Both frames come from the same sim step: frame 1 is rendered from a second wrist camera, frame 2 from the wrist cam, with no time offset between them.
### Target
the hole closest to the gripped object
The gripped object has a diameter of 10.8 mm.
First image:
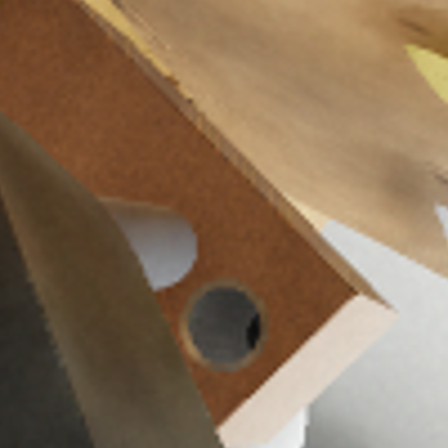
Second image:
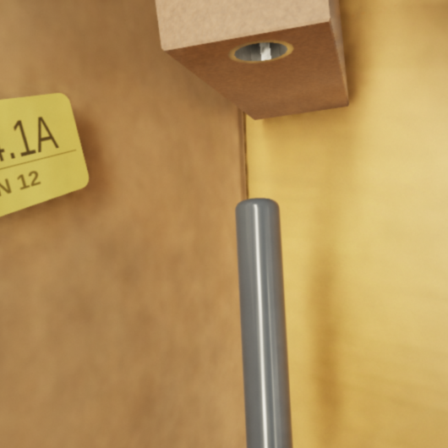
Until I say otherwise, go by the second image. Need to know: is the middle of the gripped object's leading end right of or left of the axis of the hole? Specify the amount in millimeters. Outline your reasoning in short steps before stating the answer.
Leading end at (257, 201), hole at (260, 52)
Gap along the axis ≈ 32.6 mm
Pushed straight in, it lands at (241, 63)
Its miss has a component of 21.1 px left
Scale that way ≈ 4.34 px/mm
Offset = 21.1 / 4.34 = 4.9 mm
=> left, 4.9 mm
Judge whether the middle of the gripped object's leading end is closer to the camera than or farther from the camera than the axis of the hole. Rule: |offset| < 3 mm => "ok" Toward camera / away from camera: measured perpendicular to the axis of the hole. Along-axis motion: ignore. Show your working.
The second image: leading end at (257, 201), hole at (260, 52)
The first image: leading end at (158, 246), hole at (224, 325)
Let g be the gap along the axis, d the offset away from the second image's camera, and s the offset to the right in the second image
s ≈ -4.9 mm
In the second image it looks 33.1 mm out along the axis: 0.95 g + 0.31 d + 0.01 s = 33.1
In the first image it looks -8.3 mm across the axis (down is positive): -0.72 d + 0.69 s = -8.3
Solving: g = 32.7 mm, d = 6.8 mm
=> farther
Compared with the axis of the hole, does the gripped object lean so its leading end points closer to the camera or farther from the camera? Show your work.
If it were straight, the gripped object would be seen about 88° from end-on
It's seen about 76° from end-on
Its back end leans 88 - 76 = 12° closer to the camera, so its leading end points farther from the camera
=> farther
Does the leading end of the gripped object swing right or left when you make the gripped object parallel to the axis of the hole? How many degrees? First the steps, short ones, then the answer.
Leading end at (257, 201)
50 mm back along its center line: (268, 411)
If it were straight, that would be at (280, 399)
The difference has a component of 12.0 px left
At about 4.1 px/mm, that's 12.0 / 4.1 = 2.9 mm
Its back end leans asin(2.9 / 50) = 3° that way, so its leading end points right
=> left, 3°
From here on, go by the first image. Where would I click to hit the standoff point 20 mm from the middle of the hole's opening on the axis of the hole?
(183, 315)
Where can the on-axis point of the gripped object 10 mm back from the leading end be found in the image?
(143, 246)
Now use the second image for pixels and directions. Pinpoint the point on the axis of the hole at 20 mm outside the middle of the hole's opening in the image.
(271, 142)
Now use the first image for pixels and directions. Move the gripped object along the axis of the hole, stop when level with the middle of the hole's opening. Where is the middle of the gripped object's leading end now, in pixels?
(227, 272)
